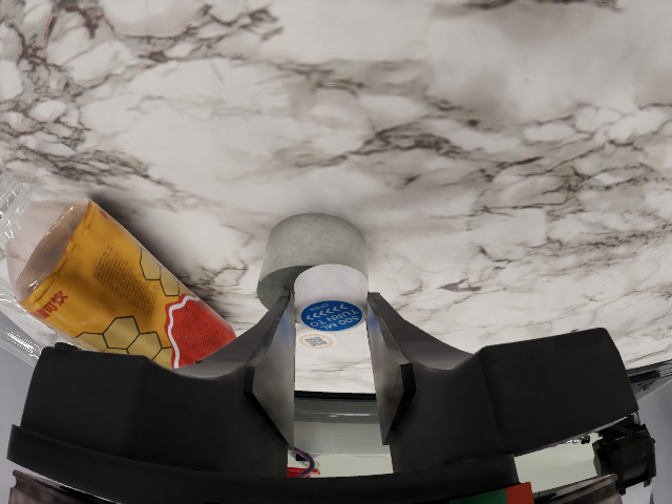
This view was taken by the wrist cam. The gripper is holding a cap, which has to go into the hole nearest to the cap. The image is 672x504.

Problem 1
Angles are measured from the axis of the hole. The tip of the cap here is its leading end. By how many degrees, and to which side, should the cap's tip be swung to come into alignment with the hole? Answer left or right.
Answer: 4 degrees, right
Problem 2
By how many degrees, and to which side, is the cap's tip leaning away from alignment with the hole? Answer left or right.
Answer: 4 degrees, left
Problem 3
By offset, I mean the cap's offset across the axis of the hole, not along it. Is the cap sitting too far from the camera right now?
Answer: No
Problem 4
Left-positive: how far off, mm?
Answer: -8 mm
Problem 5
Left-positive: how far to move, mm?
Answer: 8 mm
